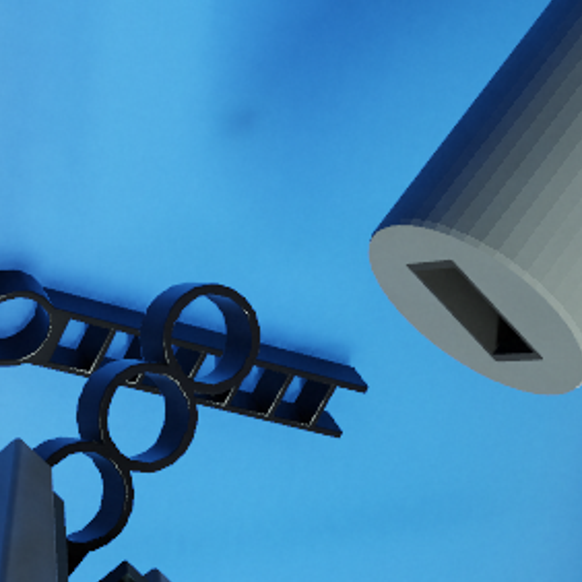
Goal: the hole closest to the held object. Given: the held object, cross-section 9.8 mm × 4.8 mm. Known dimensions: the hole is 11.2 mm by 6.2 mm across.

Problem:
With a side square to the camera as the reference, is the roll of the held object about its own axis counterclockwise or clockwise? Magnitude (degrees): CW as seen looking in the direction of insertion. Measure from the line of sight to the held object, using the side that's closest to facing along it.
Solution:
Clockwise, 23 degrees
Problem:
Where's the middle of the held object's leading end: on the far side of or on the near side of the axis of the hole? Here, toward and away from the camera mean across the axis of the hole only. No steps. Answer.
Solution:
Far side
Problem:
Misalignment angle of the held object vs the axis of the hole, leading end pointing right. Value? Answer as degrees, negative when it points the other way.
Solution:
+1
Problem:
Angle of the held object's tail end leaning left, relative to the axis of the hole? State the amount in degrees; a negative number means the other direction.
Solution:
+1
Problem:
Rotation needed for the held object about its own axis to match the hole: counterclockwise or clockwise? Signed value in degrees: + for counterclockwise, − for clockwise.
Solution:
+2
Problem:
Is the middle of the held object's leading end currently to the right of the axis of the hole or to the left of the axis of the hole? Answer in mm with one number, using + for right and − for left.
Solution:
-18
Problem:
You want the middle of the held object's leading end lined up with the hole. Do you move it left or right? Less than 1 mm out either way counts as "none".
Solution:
Right
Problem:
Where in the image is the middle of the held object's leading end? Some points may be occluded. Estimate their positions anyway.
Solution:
[233, 296]
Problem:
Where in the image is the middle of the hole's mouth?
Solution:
[474, 311]
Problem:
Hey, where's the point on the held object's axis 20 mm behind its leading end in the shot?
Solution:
[94, 467]
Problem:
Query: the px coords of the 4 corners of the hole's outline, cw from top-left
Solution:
[414, 271], [455, 267], [534, 353], [492, 354]
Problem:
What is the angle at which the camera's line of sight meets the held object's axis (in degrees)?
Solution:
73 degrees
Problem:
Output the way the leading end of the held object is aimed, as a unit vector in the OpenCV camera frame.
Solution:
[0.63, -0.76, 0.17]
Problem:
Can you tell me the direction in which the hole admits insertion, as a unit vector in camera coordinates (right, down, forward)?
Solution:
[0.60, -0.76, 0.25]
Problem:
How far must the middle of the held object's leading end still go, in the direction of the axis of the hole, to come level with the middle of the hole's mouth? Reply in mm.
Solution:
11 mm
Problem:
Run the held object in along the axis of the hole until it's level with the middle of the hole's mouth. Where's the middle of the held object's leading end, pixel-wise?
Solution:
[306, 203]
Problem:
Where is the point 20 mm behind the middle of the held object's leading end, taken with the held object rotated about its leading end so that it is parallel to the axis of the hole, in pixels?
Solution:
[100, 466]
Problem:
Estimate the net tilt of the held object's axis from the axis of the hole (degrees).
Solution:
4 degrees
